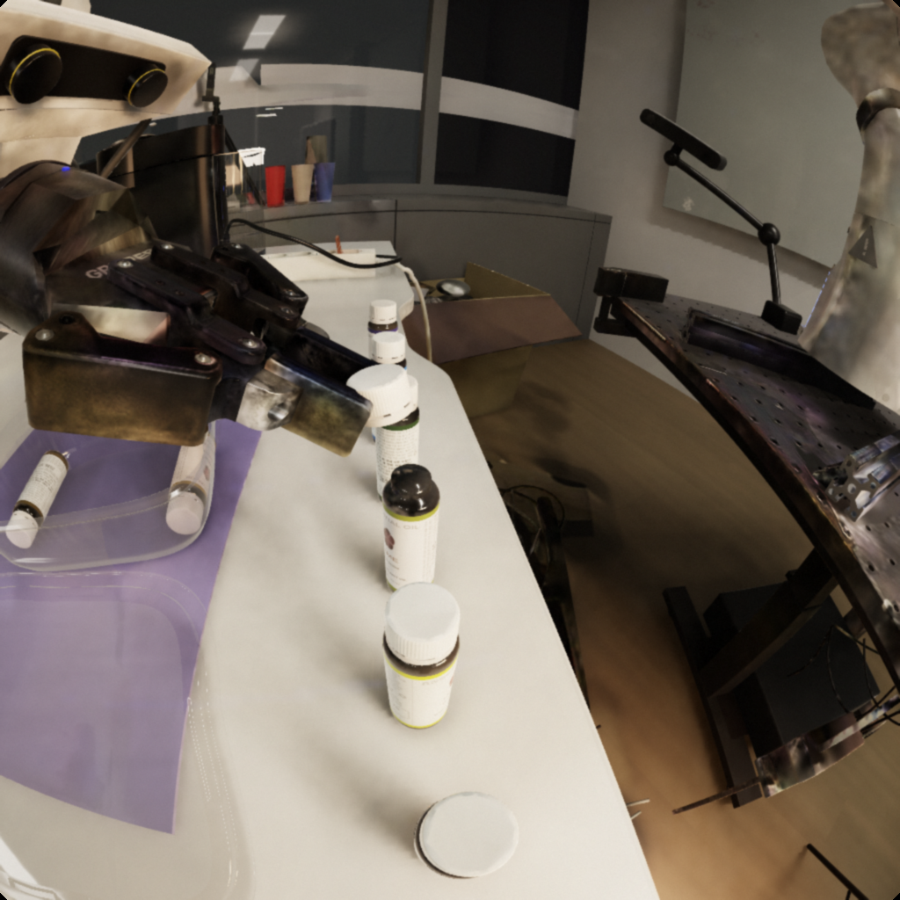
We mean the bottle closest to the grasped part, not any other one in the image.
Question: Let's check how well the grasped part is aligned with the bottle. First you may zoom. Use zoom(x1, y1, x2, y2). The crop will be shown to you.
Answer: zoom(300, 350, 480, 530)
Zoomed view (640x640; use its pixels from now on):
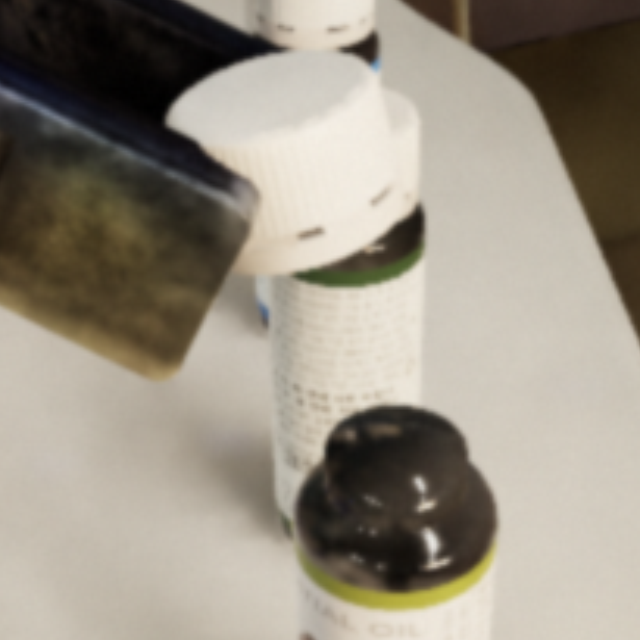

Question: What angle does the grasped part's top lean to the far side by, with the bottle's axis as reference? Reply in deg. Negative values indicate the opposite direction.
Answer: +3

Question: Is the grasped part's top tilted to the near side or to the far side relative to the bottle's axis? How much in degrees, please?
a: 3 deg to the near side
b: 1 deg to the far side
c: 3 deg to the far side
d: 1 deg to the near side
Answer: c

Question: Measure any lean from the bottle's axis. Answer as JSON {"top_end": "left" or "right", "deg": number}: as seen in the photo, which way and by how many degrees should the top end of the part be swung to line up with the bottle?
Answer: {"top_end": "right", "deg": 12}

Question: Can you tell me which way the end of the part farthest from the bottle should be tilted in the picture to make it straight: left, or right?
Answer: Right

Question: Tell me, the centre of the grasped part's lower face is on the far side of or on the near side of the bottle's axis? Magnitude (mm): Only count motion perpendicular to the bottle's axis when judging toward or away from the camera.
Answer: Near side, 0.8 mm
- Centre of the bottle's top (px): x=396, y=449
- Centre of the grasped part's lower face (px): x=299, y=218
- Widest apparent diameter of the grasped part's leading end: 215 px
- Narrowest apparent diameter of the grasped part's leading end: 99 px
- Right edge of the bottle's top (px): x=469, y=449
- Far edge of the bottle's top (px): x=394, y=404
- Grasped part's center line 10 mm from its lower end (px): x=276, y=128
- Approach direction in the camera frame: [-0.07, 0.80, 0.60]
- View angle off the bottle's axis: 50 deg
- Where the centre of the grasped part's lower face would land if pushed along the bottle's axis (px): x=305, y=454
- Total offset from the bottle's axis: 10.2 mm
